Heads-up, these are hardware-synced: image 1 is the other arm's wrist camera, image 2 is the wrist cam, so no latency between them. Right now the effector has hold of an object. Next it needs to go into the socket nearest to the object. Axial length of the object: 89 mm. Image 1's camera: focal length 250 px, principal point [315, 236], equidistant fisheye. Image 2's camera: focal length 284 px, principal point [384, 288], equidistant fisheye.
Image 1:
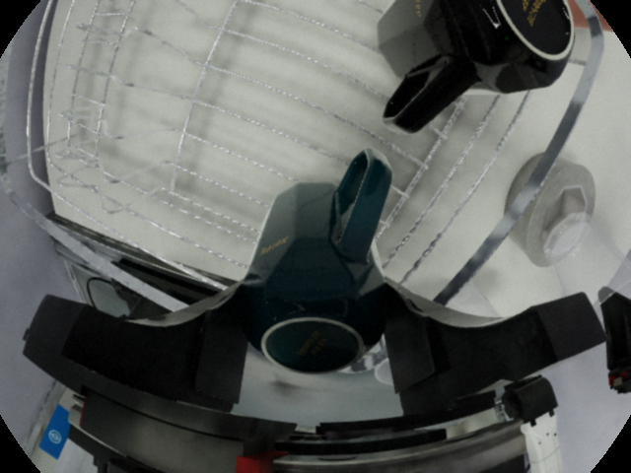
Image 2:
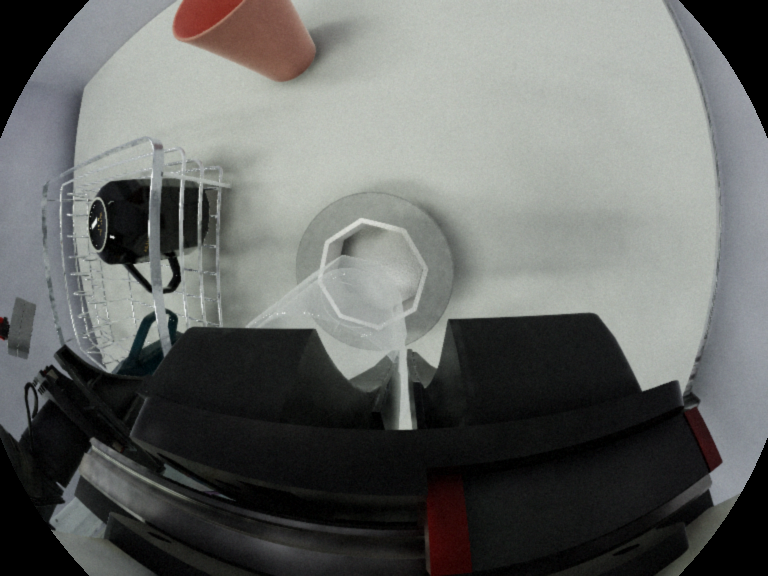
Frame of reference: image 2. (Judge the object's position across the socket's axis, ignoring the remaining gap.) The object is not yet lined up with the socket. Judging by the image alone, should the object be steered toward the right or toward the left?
Toward the right

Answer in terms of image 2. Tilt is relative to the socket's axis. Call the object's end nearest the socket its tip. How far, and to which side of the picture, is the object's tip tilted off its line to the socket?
4° to the left

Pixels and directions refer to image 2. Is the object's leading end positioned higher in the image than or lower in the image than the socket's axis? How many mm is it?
lower, 14 mm

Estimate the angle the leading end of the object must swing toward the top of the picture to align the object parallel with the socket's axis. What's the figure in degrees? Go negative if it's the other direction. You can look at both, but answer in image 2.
-12

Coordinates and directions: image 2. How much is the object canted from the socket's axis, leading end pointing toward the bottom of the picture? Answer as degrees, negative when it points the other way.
-12
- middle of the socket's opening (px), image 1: [565, 220]
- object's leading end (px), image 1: [565, 236]
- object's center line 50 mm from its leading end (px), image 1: [590, 274]
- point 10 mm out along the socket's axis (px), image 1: [571, 224]
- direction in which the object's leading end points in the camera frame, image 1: [0.07, -0.69, 0.72]
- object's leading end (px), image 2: [353, 298]
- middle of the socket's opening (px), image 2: [370, 275]
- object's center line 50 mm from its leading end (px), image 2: [336, 341]
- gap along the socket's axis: 17 mm
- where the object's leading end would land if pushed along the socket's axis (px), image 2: [359, 292]
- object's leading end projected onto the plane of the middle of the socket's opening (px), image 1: [556, 227]

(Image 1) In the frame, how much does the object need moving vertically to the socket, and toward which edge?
13 mm, toward the top edge
